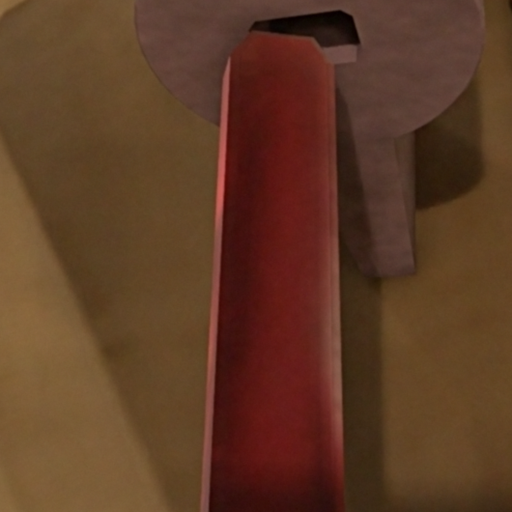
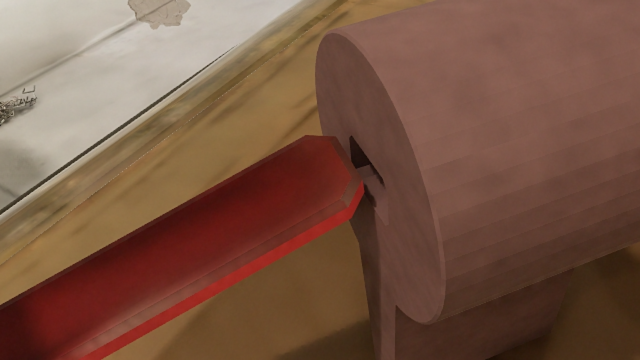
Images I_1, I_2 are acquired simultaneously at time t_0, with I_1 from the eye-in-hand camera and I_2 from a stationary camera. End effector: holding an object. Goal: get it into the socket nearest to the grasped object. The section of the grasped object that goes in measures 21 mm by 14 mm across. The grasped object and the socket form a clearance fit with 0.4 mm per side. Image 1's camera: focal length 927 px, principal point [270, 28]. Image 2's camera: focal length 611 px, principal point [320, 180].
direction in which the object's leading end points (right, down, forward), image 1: [0.03, -0.84, 0.55]
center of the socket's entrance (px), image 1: [306, 41]
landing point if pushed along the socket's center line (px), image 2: [359, 162]
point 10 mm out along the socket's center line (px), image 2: [329, 193]
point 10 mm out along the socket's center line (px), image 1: [302, 77]

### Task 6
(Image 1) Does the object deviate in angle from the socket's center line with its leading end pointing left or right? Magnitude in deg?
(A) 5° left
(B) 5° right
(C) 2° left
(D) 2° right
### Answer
A

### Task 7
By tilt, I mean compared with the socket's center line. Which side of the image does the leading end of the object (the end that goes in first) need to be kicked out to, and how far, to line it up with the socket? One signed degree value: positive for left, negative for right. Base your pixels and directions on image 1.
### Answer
-5°
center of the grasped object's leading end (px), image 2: [350, 164]
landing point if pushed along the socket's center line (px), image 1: [279, 39]
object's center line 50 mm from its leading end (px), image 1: [272, 290]
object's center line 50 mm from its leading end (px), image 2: [166, 265]
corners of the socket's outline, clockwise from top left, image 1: [245, 22], [350, 8], [366, 60], [265, 72]
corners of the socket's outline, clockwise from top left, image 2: [348, 130], [386, 184], [389, 231], [352, 176]
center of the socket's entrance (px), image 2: [368, 180]

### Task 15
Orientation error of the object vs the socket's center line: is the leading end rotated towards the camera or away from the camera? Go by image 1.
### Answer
towards

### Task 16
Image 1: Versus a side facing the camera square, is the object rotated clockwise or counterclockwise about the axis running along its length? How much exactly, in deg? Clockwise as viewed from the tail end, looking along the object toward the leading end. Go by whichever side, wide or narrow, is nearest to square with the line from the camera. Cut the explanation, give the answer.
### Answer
clockwise, 10°
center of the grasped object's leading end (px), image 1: [278, 46]

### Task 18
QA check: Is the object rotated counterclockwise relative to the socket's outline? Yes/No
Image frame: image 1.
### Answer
No

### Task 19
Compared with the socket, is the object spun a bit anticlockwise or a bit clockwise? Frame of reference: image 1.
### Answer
clockwise
